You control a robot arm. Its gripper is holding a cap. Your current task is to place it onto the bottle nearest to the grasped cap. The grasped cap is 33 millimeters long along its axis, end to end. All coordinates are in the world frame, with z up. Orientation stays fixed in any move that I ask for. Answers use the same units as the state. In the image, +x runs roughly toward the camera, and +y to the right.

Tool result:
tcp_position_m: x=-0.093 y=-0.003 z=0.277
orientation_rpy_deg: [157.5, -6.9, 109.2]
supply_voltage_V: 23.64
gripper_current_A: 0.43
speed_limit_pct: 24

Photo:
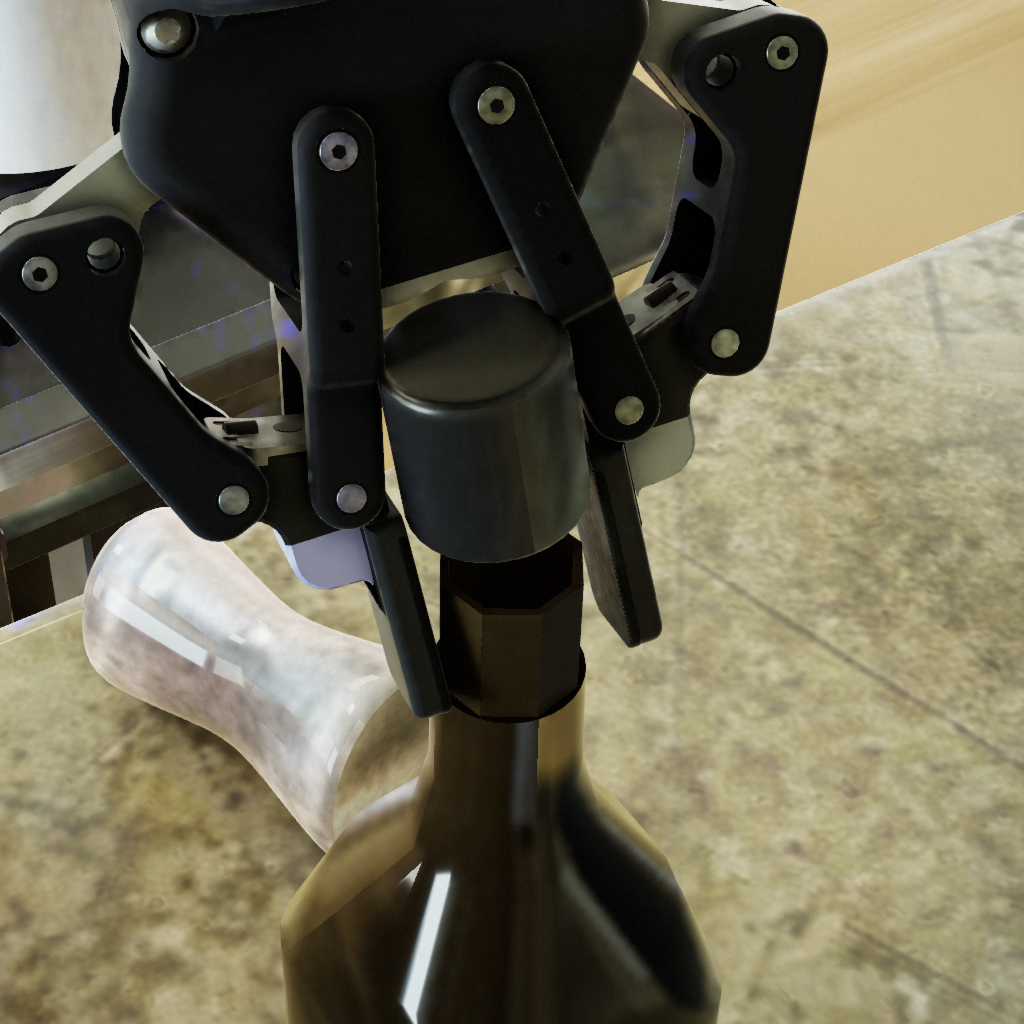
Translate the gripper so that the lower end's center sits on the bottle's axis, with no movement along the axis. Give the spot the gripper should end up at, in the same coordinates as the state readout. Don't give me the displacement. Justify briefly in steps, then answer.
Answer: Now at x=-0.093 y=-0.003 z=0.277
Move by x=0.003 y=0.002 z=0.000
x: -0.093 + 0.003 = -0.090
y: -0.003 + 0.002 = -0.001
z: 0.277 + 0.000 = 0.277
Final answer: x=-0.090 y=-0.001 z=0.277
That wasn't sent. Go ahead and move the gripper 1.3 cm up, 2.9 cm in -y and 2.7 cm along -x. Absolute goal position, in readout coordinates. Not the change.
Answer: x=-0.120 y=-0.032 z=0.290
